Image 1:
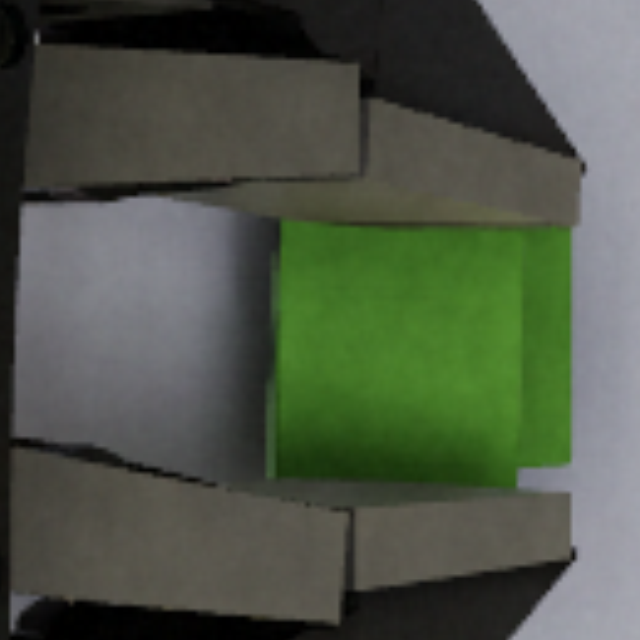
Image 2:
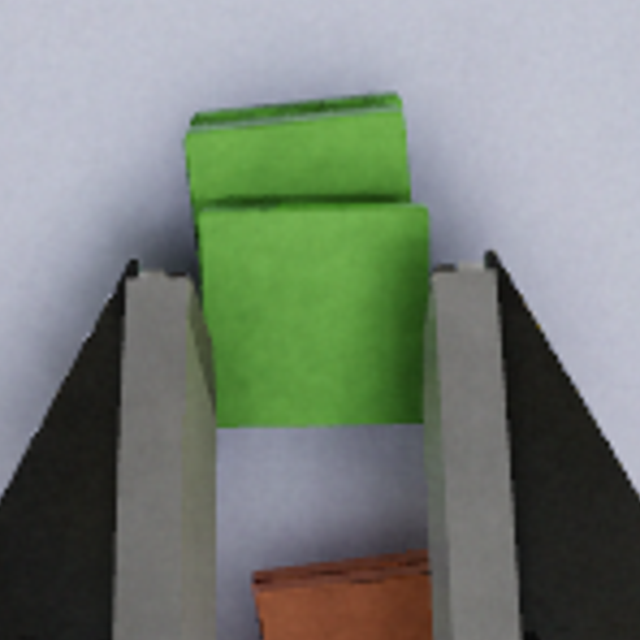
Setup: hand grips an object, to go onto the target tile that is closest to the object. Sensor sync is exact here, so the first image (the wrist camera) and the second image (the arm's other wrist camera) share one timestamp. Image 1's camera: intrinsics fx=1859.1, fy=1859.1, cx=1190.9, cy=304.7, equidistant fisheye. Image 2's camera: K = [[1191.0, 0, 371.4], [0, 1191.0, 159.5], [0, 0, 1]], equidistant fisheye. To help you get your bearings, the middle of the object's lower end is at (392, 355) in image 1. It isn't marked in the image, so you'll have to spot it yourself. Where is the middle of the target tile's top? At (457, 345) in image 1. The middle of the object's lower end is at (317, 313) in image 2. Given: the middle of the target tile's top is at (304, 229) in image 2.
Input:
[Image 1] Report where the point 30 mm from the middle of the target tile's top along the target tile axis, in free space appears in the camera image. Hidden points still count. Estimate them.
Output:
(562, 369)
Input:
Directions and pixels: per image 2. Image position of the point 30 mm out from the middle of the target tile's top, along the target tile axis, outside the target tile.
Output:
(320, 323)
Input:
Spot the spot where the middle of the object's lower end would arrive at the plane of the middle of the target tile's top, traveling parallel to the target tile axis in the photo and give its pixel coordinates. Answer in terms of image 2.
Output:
(314, 297)
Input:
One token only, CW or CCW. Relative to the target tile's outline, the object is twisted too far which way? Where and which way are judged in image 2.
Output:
CW
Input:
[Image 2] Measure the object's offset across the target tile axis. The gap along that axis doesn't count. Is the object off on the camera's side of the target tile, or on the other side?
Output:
the other side
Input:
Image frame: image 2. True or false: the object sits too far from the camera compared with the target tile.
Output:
True
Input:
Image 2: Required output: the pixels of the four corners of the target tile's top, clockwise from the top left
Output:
(180, 133), (405, 109), (421, 319), (208, 343)
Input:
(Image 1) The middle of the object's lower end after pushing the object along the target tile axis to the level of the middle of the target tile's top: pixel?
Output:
(377, 351)
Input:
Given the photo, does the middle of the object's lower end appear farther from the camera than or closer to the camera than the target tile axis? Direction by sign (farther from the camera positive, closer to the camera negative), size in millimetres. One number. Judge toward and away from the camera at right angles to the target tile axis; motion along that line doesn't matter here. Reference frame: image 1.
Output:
-8.2
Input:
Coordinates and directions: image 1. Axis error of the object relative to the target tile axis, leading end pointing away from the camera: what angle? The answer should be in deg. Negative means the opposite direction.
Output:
-4
